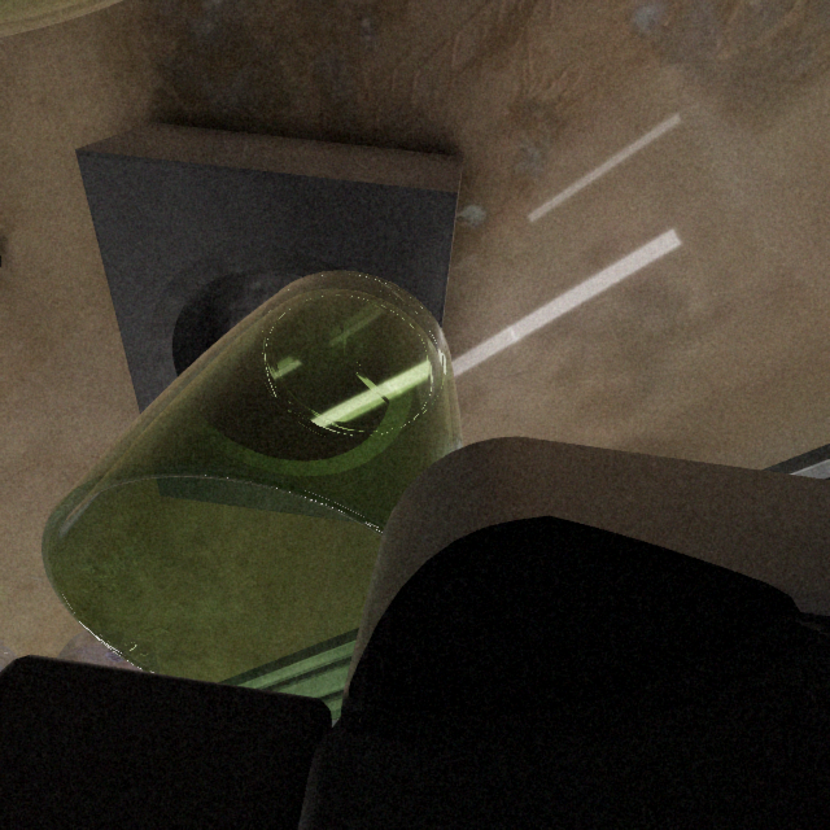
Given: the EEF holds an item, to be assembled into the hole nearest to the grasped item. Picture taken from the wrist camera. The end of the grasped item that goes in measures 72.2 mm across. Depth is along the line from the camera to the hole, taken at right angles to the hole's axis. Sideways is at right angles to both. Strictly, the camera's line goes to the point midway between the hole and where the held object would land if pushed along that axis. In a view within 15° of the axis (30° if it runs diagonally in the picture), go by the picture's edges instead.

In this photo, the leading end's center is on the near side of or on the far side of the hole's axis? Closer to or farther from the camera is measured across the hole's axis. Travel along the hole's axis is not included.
Near side

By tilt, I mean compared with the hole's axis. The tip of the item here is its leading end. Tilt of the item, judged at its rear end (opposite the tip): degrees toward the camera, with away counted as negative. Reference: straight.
-3°

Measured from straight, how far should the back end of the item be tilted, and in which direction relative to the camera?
3°, toward the camera

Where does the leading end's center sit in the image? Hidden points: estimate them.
(354, 360)

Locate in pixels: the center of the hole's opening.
(281, 376)

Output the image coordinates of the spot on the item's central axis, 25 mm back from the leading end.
(335, 409)

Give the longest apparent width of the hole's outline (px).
229

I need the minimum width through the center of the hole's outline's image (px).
179

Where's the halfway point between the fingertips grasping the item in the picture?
(455, 562)

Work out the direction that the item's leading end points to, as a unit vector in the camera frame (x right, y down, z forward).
[0.13, -0.62, 0.77]

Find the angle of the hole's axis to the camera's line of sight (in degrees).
37

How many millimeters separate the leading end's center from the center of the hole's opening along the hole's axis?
11.7 mm

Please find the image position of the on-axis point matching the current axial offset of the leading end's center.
(271, 394)

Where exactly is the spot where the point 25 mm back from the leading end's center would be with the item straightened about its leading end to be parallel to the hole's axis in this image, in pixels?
(337, 405)
